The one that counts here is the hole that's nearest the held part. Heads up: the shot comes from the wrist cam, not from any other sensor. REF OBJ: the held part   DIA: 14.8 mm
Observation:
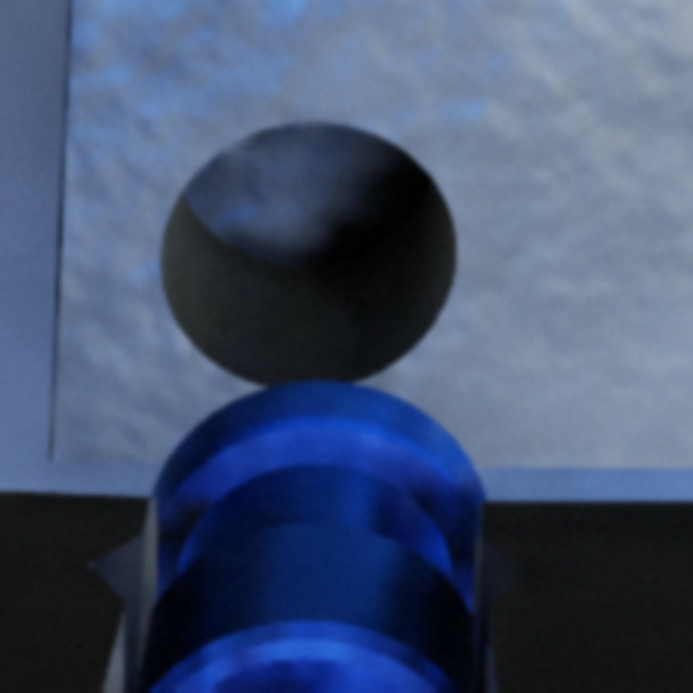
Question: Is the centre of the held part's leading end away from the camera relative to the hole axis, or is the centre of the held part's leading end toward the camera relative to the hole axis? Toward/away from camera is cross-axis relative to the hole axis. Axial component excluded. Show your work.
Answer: Leading end at (318, 529), hole at (309, 258)
Gap along the axis ≈ 25.6 mm
Pushed straight in, it lands at (312, 231)
Its miss has a component of 26.5 px toward the camera
Scale that way ≈ 16.86 px/mm
Offset = 26.5 / 16.86 = 1.6 mm
Answer: toward

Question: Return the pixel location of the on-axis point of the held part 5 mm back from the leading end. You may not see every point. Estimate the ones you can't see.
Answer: (313, 606)

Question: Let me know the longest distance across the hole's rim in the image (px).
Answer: 297

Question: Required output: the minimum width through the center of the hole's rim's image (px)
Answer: 266

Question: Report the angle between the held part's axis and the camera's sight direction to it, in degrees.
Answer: 35

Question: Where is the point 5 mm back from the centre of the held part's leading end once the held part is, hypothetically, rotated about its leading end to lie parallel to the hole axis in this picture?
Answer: (320, 606)
